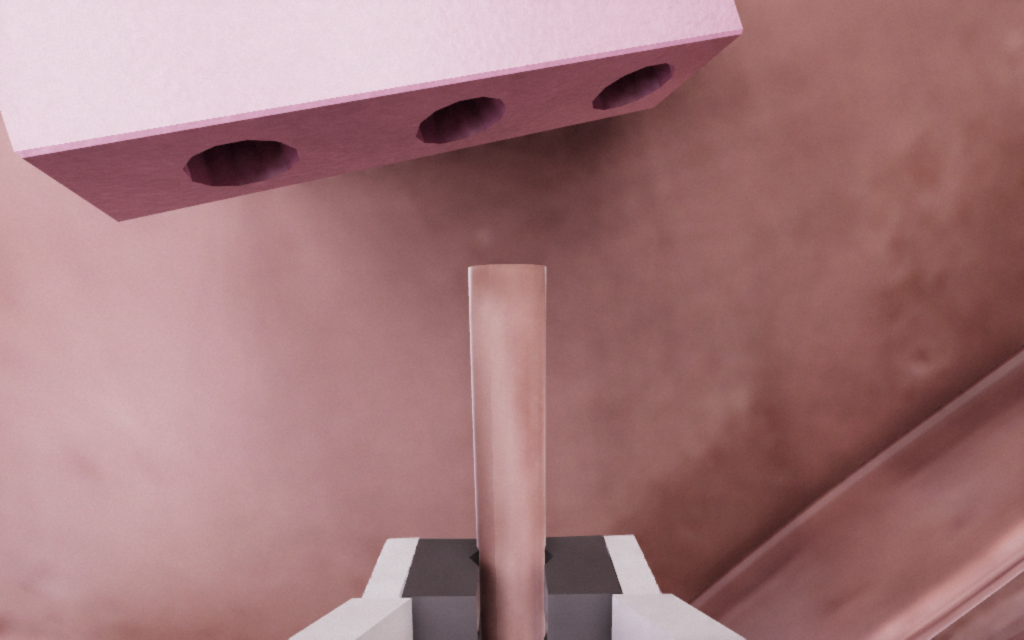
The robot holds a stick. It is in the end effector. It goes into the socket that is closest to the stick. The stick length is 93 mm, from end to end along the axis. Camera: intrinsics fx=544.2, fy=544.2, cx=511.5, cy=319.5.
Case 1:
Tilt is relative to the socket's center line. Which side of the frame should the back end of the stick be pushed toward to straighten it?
Right
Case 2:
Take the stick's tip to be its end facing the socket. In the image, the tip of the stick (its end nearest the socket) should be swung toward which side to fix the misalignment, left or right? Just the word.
left
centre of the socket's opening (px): (461, 121)
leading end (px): (507, 267)
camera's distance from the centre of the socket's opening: 8.4 cm
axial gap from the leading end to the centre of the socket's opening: 22 mm
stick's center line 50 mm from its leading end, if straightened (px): (609, 580)
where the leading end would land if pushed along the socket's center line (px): (462, 129)
